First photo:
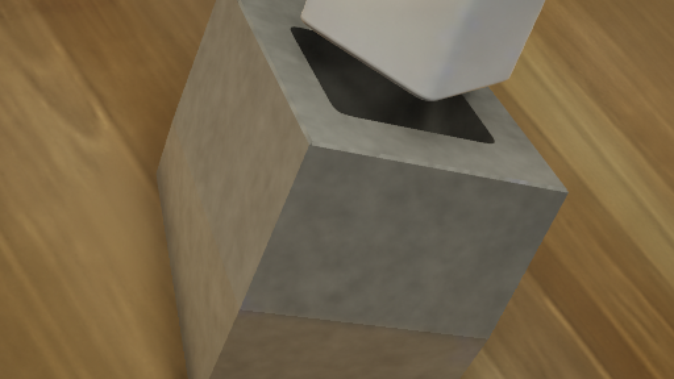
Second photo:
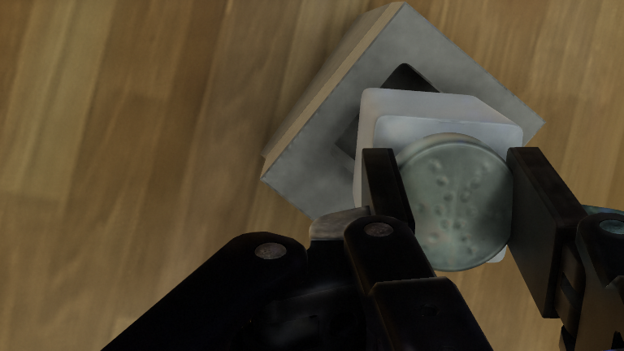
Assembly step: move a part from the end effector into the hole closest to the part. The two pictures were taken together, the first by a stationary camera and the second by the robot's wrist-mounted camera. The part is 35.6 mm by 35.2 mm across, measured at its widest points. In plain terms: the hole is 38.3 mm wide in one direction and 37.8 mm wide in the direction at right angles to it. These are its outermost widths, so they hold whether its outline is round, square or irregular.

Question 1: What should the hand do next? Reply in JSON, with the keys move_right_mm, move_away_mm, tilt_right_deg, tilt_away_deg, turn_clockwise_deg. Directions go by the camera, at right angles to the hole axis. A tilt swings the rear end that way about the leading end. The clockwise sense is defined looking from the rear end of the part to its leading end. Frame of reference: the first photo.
{"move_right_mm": -0.2, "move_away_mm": 0.2, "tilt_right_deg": 1, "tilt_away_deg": 0, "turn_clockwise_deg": 35}
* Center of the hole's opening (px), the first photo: (390, 83)
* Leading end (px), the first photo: (405, 53)
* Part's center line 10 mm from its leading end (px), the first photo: (422, 11)
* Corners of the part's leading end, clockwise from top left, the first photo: (293, 21), (386, 7), (511, 84), (426, 108)
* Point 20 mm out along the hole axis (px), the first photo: (427, 1)
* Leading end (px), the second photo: (414, 147)
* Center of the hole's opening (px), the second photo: (410, 144)
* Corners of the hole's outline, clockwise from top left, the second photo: (403, 59), (495, 136), (417, 224), (326, 152)
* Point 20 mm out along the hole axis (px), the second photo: (419, 156)
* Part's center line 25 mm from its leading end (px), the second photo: (426, 166)
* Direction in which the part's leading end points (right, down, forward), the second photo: [0.00, -0.24, 0.97]
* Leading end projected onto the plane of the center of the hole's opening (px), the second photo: (410, 143)
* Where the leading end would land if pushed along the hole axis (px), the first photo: (391, 84)
